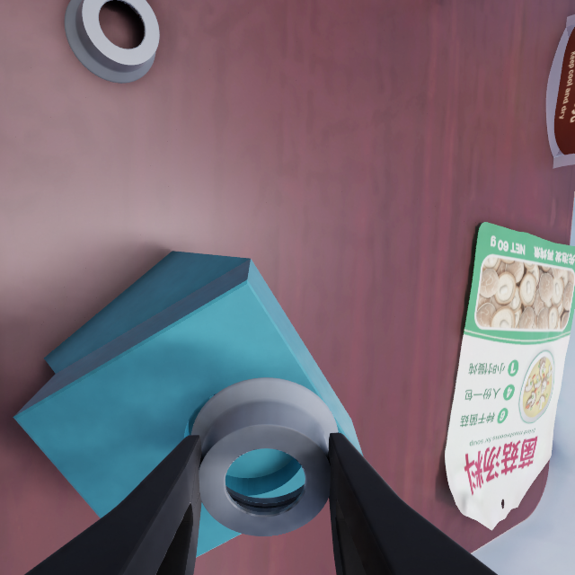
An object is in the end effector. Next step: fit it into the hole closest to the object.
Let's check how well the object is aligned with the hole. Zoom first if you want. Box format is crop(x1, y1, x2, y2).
crop(100, 190, 440, 530)
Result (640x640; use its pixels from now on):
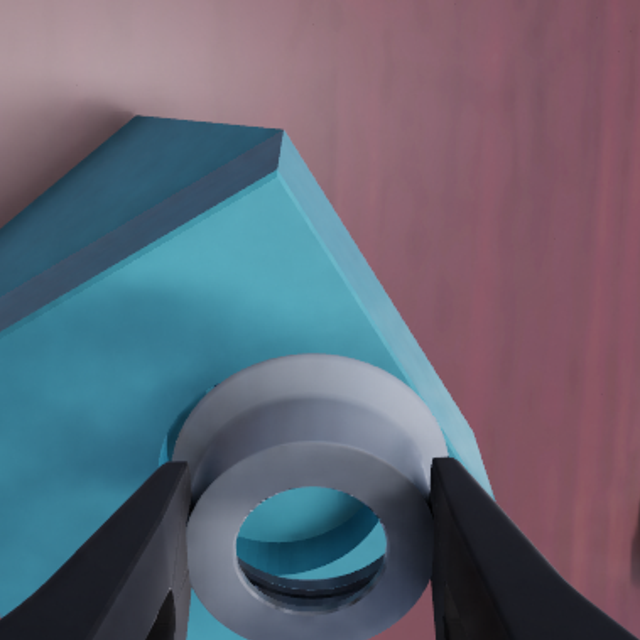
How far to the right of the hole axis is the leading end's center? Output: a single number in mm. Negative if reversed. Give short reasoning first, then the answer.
Leading end at (311, 475), hole at (276, 476)
Gap along the axis ≈ 28.1 mm
Pushed straight in, it lands at (311, 378)
Its miss has a component of 31.3 px to the right
Scale that way ≈ 5.84 px/mm
Offset = 31.3 / 5.84 = 5.4 mm
Answer: 5.4
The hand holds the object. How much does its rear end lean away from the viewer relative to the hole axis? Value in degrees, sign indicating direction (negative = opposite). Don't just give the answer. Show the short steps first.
Leading end at (311, 475)
10 mm back along its center line: (311, 524)
If it were straight, that would be at (310, 521)
The difference has a component of 2.9 px away from the viewer
At about 6.79 px/mm, that's 2.9 / 6.79 = 0.4 mm
Its rear end leans asin(0.4 / 10) = 2° that way, so its leading end points toward the viewer
Answer: 2
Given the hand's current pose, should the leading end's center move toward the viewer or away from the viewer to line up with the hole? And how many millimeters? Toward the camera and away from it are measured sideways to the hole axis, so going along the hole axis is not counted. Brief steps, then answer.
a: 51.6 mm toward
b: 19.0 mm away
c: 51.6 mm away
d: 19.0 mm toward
Leading end at (311, 475), hole at (276, 476)
Gap along the axis ≈ 28.1 mm
Pushed straight in, it lands at (311, 378)
Its miss has a component of 98.8 px toward the viewer
Scale that way ≈ 5.2 px/mm
Offset = 98.8 / 5.2 = 19.0 mm
Answer: b
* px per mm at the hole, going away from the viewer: 5.0
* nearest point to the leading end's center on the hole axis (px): (268, 590)
